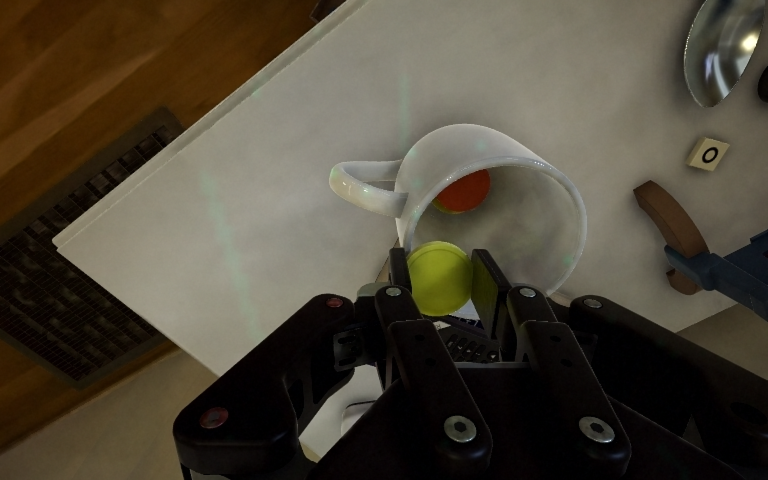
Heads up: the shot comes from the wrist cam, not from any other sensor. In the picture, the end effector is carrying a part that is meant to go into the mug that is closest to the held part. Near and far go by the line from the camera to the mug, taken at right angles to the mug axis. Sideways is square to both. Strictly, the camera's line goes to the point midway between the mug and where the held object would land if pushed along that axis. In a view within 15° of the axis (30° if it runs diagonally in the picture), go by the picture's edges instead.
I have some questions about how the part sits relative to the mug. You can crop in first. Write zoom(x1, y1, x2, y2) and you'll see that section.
zoom(230, 20, 660, 450)
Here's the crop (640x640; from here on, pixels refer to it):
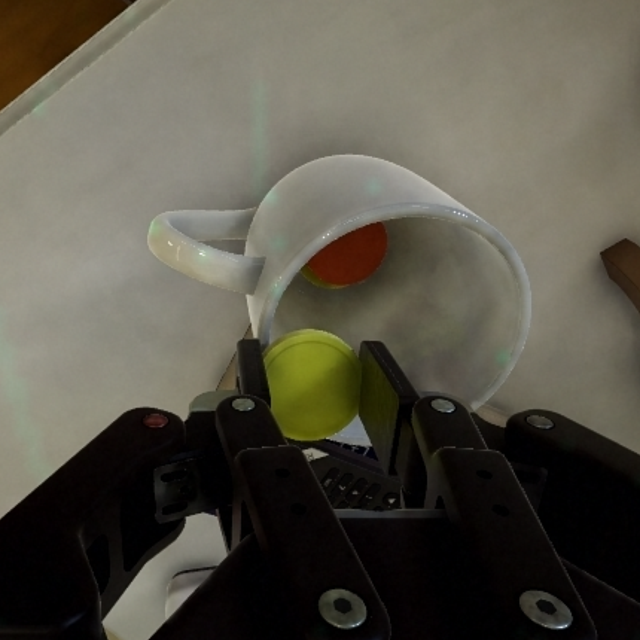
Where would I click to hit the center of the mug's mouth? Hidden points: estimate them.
(394, 339)
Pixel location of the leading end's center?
(306, 382)
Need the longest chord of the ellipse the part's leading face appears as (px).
111
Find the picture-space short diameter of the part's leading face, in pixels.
104
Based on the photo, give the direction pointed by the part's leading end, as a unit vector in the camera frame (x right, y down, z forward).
[-0.04, -0.23, 0.97]
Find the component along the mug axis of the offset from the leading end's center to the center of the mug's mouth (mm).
5.5
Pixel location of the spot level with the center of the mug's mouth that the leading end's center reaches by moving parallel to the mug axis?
(303, 372)
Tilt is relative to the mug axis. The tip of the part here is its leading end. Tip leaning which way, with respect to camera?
Away from the camera.
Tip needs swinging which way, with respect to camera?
Toward the camera.
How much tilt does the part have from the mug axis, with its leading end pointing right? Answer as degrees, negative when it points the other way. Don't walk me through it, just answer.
-5
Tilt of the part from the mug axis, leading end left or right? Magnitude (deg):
5° left
